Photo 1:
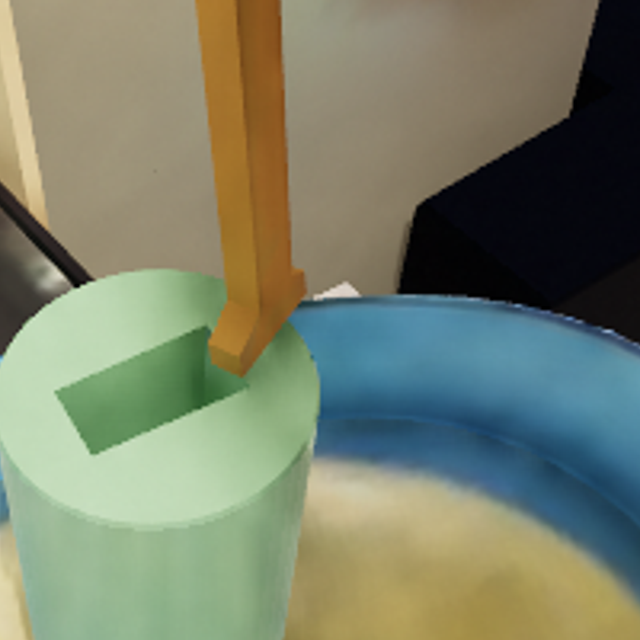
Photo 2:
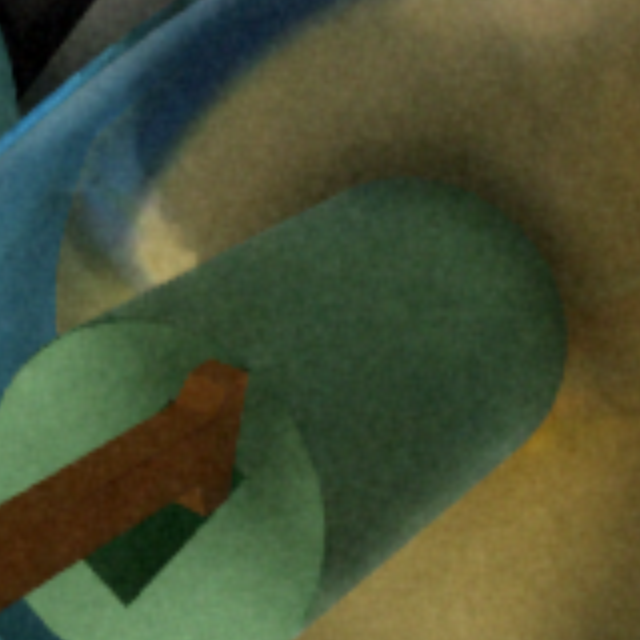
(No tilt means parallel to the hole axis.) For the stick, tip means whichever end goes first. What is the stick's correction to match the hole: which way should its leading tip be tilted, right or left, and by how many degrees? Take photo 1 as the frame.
Left, 6 degrees
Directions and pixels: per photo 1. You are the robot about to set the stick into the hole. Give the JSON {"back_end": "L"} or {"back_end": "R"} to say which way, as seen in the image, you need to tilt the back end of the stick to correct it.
{"back_end": "R"}
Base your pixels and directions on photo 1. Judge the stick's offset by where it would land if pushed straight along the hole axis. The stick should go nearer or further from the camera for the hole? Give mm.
Nearer, 4.5 mm.
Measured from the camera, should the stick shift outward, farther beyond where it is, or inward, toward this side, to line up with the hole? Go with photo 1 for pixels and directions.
Inward
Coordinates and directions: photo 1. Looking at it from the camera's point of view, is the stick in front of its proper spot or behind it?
behind
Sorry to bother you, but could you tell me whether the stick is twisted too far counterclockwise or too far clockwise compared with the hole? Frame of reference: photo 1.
Counterclockwise
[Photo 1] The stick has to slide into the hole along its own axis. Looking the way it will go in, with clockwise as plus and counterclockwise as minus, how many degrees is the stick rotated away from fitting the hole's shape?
-29°
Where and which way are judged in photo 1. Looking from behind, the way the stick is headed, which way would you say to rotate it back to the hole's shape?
Clockwise.
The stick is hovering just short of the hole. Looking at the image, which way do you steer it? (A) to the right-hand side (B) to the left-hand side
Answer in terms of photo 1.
B
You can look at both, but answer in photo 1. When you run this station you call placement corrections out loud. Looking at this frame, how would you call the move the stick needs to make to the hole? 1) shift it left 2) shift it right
1
